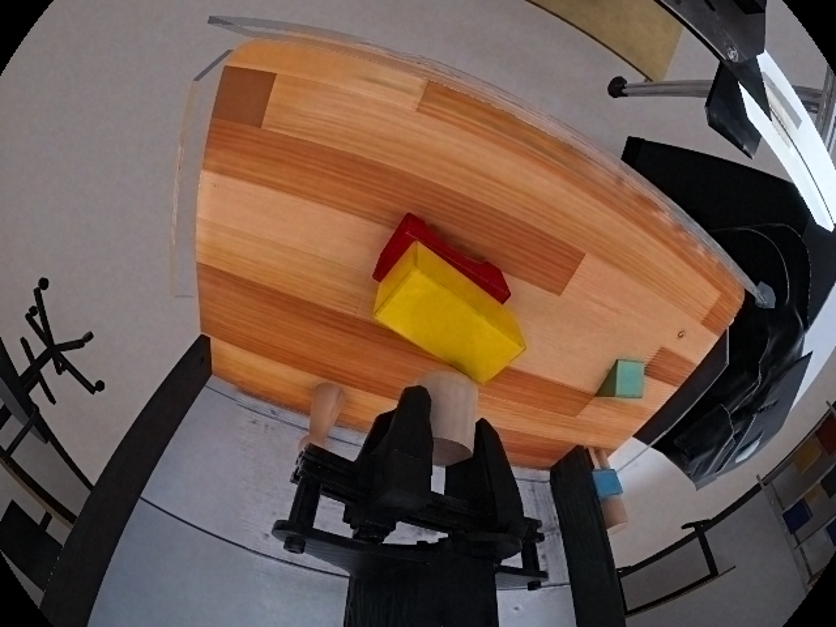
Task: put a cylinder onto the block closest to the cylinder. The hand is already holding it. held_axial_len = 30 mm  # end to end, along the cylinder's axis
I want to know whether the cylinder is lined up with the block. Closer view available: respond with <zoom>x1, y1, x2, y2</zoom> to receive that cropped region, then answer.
<zoom>260, 180, 620, 540</zoom>
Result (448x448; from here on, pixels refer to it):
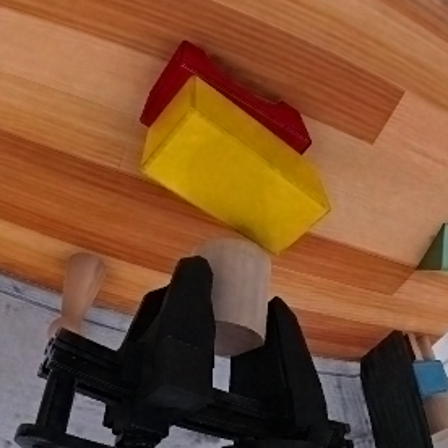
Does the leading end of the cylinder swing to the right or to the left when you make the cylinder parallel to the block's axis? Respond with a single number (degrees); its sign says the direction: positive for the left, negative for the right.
9
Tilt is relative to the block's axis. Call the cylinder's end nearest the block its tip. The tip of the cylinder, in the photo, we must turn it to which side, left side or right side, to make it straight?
left
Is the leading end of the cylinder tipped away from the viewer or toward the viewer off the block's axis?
toward
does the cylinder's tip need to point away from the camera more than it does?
yes
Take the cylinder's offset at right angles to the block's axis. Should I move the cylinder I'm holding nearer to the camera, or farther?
I should move it nearer.
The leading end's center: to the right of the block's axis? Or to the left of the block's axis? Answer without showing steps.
left
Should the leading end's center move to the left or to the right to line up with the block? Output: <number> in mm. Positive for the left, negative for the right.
-4.9
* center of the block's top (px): (240, 192)
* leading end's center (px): (230, 262)
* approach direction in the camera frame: [0.03, -0.53, 0.85]
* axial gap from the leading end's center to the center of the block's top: 4.3 mm
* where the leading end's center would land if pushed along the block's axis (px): (230, 253)
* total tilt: 14°
